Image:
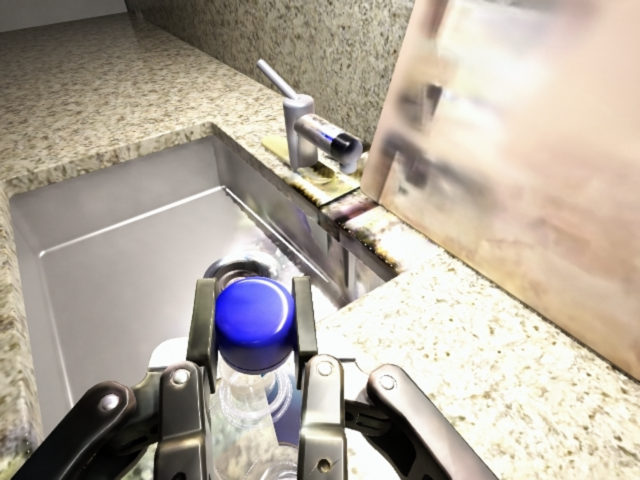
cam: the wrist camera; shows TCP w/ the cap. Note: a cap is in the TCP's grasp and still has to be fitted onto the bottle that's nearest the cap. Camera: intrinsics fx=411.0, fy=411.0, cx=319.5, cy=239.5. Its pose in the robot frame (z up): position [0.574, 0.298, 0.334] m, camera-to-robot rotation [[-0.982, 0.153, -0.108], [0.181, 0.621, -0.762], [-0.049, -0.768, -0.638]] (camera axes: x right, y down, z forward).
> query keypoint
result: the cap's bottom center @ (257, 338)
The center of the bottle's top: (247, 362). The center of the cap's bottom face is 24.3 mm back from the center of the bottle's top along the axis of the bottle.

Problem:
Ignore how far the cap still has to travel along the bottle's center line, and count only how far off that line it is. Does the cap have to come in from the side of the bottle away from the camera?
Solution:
No
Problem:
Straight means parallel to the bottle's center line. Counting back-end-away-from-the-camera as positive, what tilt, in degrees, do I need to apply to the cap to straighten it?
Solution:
10 degrees
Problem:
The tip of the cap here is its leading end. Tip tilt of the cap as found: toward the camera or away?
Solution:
As found, the tip is tilted 10° away from the camera.
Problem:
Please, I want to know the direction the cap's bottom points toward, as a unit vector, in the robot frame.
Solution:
[0.08, -0.16, -0.98]
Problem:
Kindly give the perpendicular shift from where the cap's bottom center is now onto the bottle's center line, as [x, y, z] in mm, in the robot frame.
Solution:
[7.7, -6.9, 0.0]
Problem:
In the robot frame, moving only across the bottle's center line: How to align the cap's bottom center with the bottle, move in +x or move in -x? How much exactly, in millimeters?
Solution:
+x, 7.7 mm
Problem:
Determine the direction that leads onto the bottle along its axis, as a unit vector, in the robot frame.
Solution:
[0.00, 0.00, -1.00]
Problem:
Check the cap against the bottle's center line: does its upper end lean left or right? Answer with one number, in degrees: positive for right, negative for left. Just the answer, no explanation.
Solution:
3
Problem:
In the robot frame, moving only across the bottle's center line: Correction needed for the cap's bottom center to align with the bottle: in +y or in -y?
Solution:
-y
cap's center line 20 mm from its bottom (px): (254, 311)
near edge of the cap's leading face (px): (266, 373)
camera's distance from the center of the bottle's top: 19.5 cm
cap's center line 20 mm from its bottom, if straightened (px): (249, 305)
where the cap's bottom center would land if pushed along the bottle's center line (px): (265, 372)
